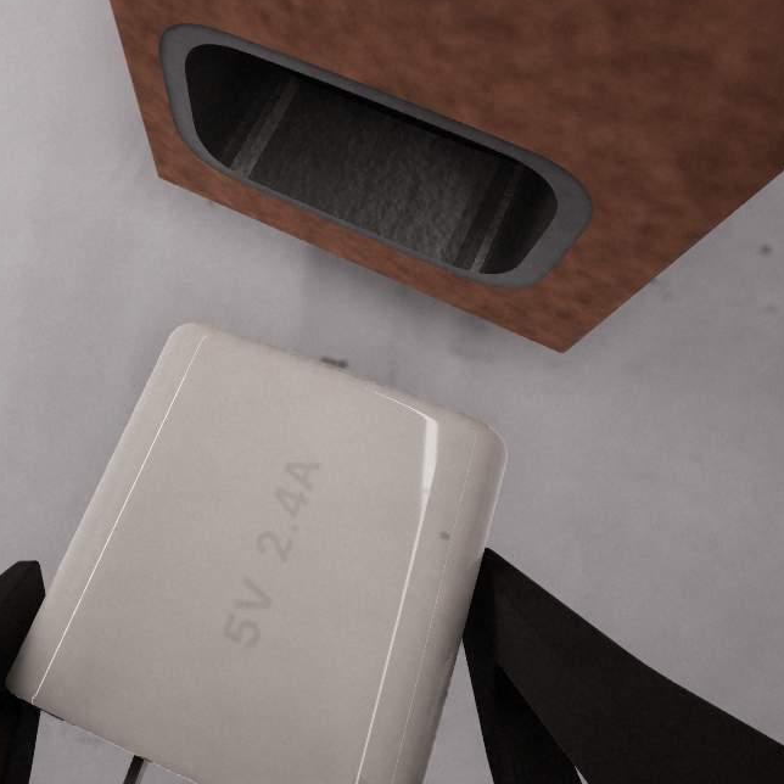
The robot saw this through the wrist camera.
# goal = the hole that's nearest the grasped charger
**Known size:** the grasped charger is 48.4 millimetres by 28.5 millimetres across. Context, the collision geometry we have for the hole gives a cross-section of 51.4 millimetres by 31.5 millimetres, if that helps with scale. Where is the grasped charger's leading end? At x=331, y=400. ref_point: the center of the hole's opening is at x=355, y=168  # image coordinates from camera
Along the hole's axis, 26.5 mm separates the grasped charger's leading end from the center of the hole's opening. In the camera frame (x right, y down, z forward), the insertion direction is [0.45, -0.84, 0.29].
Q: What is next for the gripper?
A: Swing the grasped charger's back end 4.8 deg left and 6.3 deg away from the camera, pivoting on its leading end. Shift the grasped charger 1.15 cm left and 1.59 cm toward the camera. Then slide it straight in.
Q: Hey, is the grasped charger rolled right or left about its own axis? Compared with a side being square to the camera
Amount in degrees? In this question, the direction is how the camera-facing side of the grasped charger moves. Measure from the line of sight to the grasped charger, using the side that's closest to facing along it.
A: Left, 2.3 deg
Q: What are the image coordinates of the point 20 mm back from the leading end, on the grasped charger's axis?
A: x=283, y=531
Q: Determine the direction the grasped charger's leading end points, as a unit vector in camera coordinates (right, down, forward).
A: [0.37, -0.84, 0.40]
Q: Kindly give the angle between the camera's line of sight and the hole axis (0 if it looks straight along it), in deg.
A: 60.0 deg
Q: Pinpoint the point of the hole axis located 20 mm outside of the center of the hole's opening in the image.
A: x=291, y=291
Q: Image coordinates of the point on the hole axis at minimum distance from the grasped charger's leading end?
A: x=269, y=334
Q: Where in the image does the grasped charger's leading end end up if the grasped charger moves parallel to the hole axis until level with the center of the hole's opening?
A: x=403, y=249
